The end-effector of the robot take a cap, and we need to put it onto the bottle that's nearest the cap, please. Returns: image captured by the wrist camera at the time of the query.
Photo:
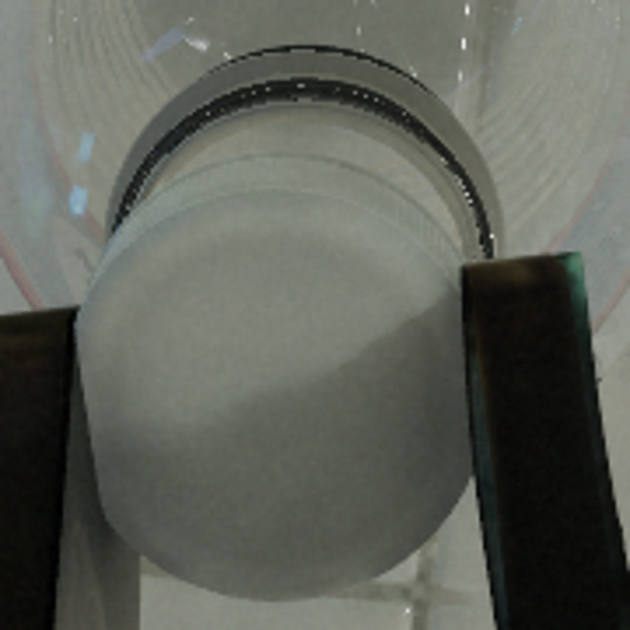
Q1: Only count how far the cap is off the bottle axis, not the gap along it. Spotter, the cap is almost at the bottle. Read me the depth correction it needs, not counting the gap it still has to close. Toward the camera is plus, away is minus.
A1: +3.1 mm
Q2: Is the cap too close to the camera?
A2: No.
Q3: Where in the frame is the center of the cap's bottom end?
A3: [282, 349]
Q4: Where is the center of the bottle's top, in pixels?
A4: [299, 288]
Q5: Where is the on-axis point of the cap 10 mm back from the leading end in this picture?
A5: [276, 390]
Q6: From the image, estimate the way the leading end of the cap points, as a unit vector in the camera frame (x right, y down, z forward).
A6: [0.03, -0.19, 0.98]
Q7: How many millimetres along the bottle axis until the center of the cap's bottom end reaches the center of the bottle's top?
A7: Hard to tell when looking along the axis: about 0 to 16 mm. A side view would help.
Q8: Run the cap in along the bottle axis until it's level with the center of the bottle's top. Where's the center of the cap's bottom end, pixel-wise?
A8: [284, 333]
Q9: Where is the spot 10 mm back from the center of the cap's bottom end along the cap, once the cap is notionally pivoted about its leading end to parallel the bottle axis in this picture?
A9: [275, 396]
